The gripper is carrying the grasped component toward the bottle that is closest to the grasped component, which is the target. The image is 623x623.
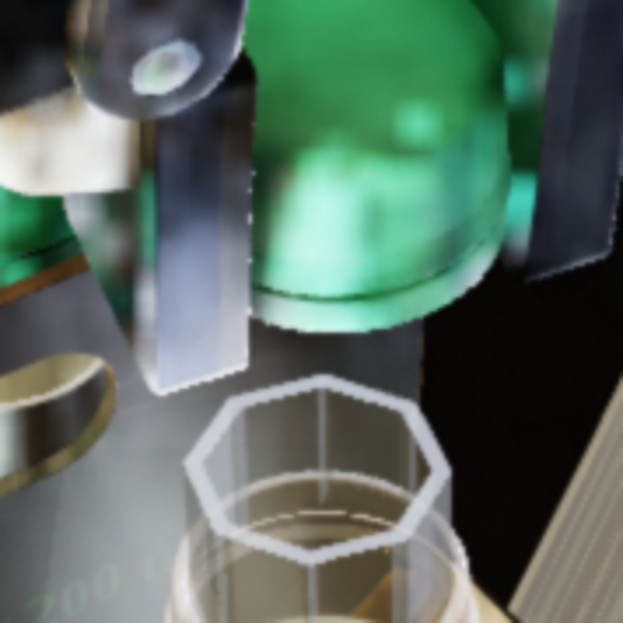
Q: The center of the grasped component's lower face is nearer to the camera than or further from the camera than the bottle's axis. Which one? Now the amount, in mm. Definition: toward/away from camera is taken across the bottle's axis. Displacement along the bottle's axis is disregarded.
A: further, 12.9 mm
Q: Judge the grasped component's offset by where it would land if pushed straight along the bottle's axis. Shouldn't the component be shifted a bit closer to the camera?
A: Yes
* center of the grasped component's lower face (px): (343, 224)
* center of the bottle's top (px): (316, 467)
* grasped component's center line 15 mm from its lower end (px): (334, 75)
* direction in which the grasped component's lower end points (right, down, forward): [0.13, 0.71, 0.69]
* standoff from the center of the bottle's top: 13.8 mm
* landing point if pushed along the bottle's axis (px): (345, 352)
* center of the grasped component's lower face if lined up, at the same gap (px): (313, 339)
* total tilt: 2.0°
